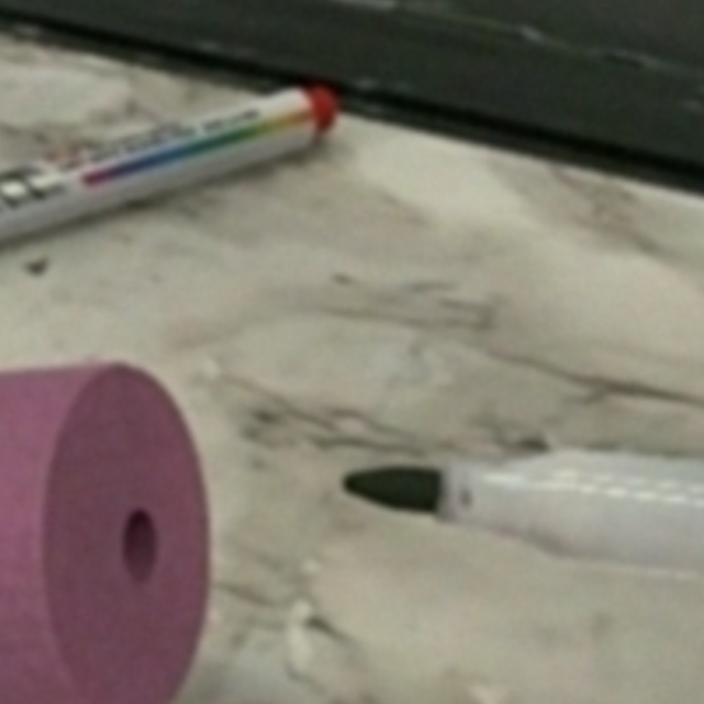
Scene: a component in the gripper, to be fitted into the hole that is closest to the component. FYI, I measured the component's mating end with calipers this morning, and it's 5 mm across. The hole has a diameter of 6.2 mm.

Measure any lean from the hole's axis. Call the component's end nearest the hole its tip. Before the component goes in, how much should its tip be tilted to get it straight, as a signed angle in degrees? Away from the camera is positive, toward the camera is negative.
+17°
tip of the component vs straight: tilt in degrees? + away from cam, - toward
-17°
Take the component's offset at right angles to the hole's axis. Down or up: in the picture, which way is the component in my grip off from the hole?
up
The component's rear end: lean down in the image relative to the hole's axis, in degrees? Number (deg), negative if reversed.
8
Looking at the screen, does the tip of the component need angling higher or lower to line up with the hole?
Lower
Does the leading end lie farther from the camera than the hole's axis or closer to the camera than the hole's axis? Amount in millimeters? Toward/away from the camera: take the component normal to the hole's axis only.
closer, 4.8 mm
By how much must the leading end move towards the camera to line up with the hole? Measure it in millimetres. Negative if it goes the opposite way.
-4.8
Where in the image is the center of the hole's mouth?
(140, 546)
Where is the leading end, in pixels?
(341, 481)
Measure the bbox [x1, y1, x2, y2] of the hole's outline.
[122, 508, 157, 584]
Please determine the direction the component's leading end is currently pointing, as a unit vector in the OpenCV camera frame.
[-0.99, -0.11, 0.01]
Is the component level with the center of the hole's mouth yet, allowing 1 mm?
no
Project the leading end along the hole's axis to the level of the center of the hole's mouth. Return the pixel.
(110, 490)
